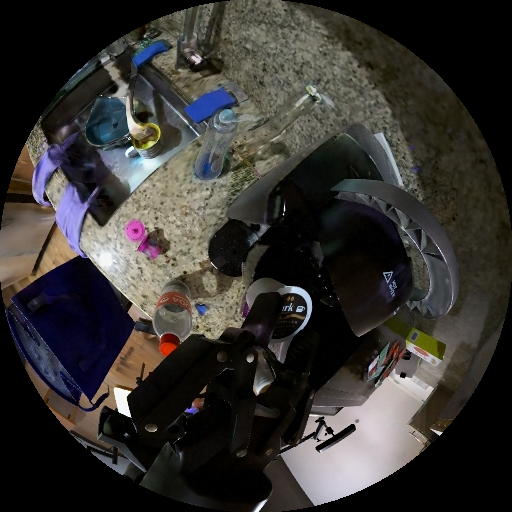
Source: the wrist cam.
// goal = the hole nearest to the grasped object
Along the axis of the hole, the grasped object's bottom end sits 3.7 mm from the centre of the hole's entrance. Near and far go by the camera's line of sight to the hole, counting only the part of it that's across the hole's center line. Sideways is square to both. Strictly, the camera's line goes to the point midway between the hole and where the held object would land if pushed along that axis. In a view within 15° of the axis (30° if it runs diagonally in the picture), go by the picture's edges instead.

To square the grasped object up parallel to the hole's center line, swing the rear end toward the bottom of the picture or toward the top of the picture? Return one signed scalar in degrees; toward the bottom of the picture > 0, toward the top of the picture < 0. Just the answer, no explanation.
-1
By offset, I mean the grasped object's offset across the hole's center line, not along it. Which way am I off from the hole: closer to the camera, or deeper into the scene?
Closer to the camera.
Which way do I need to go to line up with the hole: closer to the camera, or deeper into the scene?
Deeper into the scene.
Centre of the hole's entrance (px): (291, 288)
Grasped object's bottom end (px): (263, 294)
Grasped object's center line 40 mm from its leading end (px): (283, 315)
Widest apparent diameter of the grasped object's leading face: 37 px
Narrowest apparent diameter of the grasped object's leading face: 31 px
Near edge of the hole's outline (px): (277, 276)
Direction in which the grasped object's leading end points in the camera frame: [-0.34, -0.22, 0.91]
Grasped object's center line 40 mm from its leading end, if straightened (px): (283, 314)
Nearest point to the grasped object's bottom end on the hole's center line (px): (293, 289)
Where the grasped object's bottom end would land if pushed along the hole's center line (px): (262, 293)
